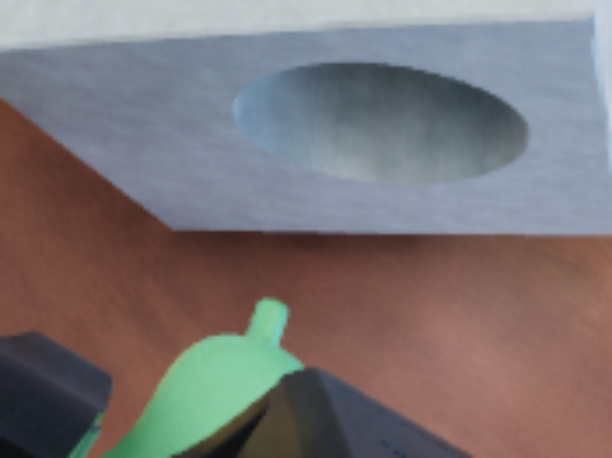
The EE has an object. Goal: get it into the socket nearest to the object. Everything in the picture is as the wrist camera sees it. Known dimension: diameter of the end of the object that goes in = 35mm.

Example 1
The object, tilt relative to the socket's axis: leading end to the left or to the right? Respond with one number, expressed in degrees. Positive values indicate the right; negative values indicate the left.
+10

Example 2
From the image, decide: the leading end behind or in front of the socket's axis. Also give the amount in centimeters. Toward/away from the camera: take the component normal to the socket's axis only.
0.47 cm behind

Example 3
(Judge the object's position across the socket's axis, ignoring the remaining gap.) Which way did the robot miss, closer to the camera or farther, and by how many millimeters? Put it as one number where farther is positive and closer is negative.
+4.7 mm

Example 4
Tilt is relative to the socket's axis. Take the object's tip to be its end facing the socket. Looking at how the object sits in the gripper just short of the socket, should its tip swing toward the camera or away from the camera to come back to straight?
Its tip should swing 7° toward the camera.

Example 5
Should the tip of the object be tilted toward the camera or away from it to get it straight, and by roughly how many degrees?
Toward the camera, 7°
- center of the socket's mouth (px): (380, 130)
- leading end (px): (274, 303)
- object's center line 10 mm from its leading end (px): (251, 372)
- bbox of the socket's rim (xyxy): [234, 62, 529, 183]
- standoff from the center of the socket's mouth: 2.44 cm
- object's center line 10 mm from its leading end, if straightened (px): (264, 377)
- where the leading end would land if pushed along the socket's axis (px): (296, 134)
